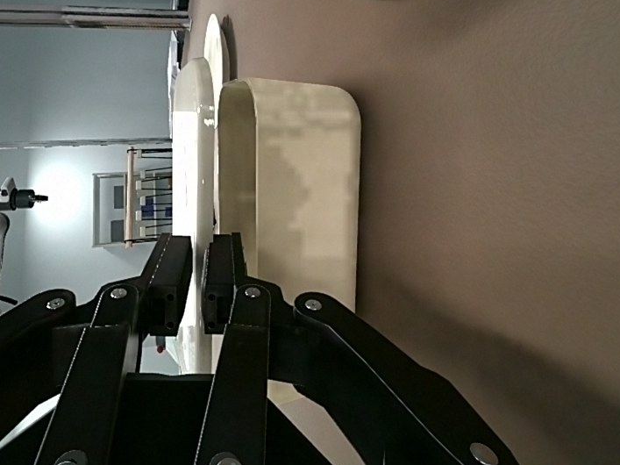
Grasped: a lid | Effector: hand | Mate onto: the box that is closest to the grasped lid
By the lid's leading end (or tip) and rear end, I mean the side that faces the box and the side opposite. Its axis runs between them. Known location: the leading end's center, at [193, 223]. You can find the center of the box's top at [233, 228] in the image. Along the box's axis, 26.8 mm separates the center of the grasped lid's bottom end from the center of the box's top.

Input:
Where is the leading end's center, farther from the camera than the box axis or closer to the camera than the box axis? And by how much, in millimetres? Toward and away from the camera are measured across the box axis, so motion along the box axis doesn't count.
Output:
Hard to tell from this view: probably between 17.0 mm closer and 3.0 mm closer. I'd look again from closer, or from another side.
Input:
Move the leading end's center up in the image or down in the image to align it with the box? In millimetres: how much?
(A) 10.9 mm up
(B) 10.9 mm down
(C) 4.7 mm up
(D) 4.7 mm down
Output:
D
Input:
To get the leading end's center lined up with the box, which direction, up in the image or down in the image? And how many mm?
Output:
Down, 4.7 mm
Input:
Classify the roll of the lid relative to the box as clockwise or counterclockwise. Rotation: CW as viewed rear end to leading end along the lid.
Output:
Counterclockwise
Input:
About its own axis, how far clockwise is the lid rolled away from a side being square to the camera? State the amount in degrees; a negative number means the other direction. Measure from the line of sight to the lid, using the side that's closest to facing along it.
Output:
18
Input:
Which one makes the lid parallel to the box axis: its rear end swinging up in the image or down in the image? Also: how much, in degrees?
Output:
Down, 1°
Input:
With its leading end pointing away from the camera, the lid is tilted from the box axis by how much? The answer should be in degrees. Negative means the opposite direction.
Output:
3
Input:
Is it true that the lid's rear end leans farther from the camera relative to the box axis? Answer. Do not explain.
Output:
No
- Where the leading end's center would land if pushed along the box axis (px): [234, 220]
